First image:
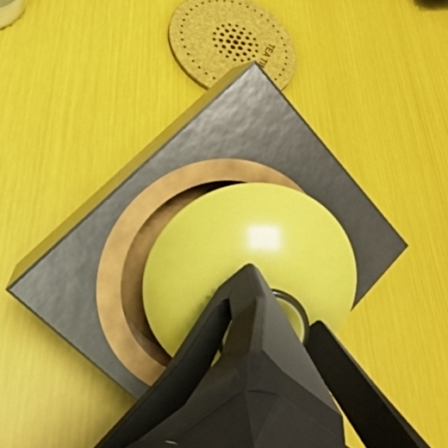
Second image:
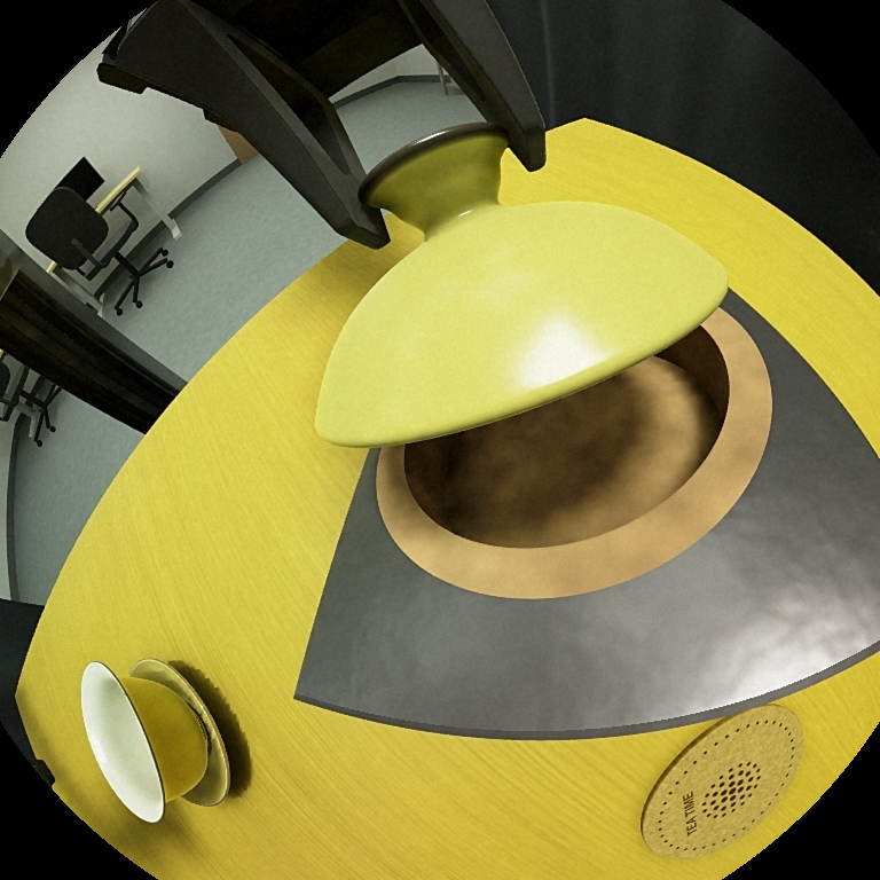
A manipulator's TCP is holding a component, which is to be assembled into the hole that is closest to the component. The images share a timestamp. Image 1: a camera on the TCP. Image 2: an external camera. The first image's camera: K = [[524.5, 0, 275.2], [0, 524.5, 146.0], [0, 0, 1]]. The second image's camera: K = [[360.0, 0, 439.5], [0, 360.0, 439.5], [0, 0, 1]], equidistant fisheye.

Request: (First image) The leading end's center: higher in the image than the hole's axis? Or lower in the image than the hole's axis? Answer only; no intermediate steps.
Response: higher

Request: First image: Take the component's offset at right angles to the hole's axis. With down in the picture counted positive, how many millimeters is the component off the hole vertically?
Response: -3.2 mm

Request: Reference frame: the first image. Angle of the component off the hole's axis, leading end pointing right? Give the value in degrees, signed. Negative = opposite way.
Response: 12

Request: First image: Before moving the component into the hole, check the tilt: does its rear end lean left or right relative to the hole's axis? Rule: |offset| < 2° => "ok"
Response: left

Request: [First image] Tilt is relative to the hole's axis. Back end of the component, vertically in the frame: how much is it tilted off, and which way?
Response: 8°, down

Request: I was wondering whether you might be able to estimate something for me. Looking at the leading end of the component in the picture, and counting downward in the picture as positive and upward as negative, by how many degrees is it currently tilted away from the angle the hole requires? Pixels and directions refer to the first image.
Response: -8°
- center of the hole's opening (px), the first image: (223, 279)
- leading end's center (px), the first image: (252, 285)
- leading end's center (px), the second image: (510, 324)
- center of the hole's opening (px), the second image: (550, 385)
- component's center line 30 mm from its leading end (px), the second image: (438, 174)
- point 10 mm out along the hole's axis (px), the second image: (534, 350)
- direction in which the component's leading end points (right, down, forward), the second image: [0.43, 0.81, 0.40]
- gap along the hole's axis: 20.4 mm
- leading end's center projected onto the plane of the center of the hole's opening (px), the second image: (548, 404)
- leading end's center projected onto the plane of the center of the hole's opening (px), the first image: (236, 269)

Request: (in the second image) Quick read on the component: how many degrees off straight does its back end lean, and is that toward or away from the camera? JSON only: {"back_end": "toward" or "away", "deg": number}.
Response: {"back_end": "away", "deg": 14}
